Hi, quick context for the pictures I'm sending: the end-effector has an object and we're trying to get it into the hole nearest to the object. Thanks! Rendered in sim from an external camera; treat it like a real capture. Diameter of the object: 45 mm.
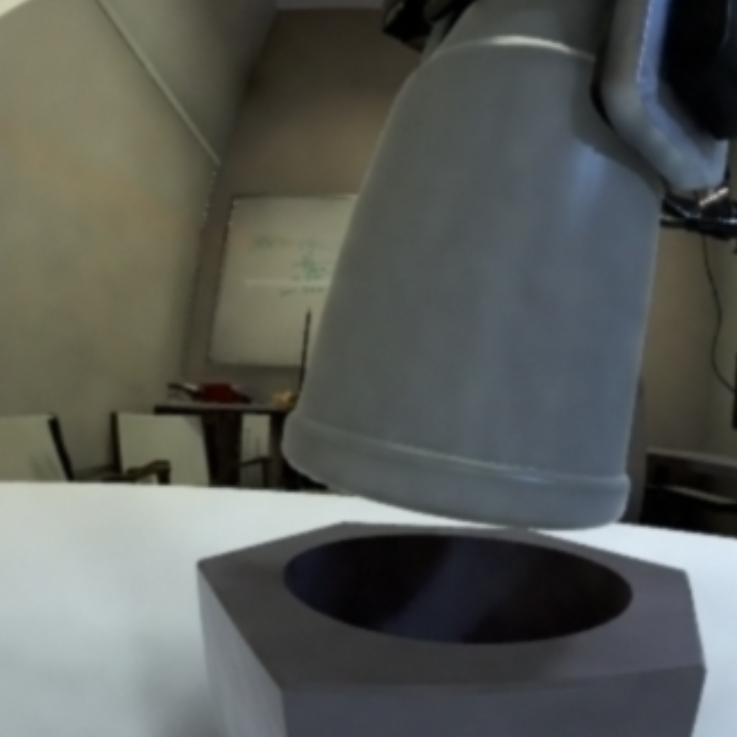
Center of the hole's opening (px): [458, 572]
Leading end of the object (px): [452, 480]
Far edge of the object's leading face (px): [456, 459]
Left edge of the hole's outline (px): [291, 558]
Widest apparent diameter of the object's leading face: 346 px
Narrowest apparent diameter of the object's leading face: 64 px
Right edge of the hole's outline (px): [624, 578]
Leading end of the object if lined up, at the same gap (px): [464, 478]
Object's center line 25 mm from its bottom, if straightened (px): [468, 293]
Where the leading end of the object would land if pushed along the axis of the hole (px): [446, 579]
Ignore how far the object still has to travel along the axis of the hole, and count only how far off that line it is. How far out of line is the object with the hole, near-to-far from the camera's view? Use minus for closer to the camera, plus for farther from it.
-4.0 mm
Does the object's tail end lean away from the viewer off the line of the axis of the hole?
No
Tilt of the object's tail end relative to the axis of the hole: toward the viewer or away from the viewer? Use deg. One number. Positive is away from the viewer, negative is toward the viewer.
-3
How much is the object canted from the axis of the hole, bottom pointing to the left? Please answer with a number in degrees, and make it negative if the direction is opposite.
7
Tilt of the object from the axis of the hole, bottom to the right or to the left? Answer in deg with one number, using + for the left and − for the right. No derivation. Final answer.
7
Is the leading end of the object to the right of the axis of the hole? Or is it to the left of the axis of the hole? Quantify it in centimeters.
Left, 0.15 cm
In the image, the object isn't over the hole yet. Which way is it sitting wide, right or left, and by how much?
Left, 1.5 mm
